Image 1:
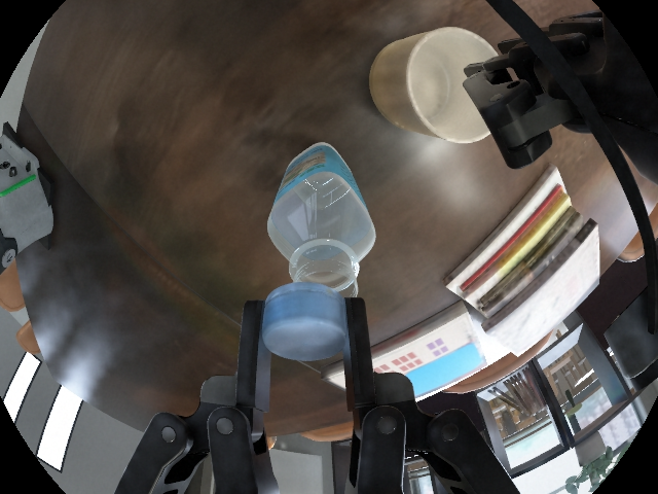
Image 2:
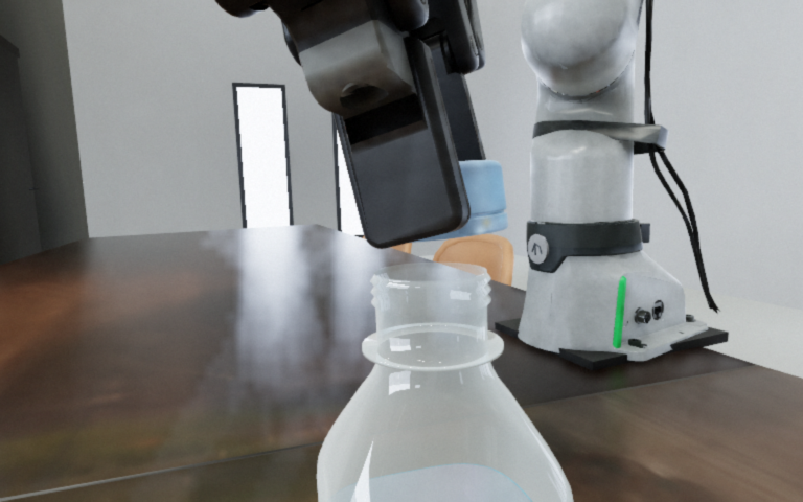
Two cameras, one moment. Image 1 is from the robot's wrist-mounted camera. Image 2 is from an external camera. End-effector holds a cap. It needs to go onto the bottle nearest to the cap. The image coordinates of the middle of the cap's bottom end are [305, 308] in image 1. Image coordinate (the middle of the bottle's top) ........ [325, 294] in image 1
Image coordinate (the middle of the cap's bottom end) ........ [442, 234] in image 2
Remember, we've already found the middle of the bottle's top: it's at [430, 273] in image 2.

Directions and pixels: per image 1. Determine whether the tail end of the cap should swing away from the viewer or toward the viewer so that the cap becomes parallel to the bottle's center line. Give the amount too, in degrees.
5° toward

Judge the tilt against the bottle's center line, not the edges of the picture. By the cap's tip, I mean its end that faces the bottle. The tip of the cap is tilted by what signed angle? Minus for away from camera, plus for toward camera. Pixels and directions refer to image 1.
+5°

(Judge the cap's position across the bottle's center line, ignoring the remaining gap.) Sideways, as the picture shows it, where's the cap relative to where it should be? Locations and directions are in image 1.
Too far left

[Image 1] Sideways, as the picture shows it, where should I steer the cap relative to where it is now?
Further right

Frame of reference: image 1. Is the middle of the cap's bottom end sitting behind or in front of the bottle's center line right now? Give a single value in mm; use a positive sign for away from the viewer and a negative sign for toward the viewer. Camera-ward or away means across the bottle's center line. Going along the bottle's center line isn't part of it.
-0.6

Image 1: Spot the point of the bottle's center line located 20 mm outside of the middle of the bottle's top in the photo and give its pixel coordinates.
[327, 334]

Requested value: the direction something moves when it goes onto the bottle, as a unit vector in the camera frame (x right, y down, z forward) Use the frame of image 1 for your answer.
[-0.05, -0.57, 0.82]

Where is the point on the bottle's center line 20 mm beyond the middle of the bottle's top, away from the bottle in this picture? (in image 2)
[427, 183]

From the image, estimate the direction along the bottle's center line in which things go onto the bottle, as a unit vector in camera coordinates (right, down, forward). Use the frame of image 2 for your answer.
[0.03, 0.99, 0.13]

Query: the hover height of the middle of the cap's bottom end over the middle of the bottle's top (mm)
7.9

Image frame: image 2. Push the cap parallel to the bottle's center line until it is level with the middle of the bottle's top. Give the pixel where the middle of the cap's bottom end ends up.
[443, 267]

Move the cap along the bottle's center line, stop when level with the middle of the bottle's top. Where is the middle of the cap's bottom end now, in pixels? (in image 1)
[305, 293]
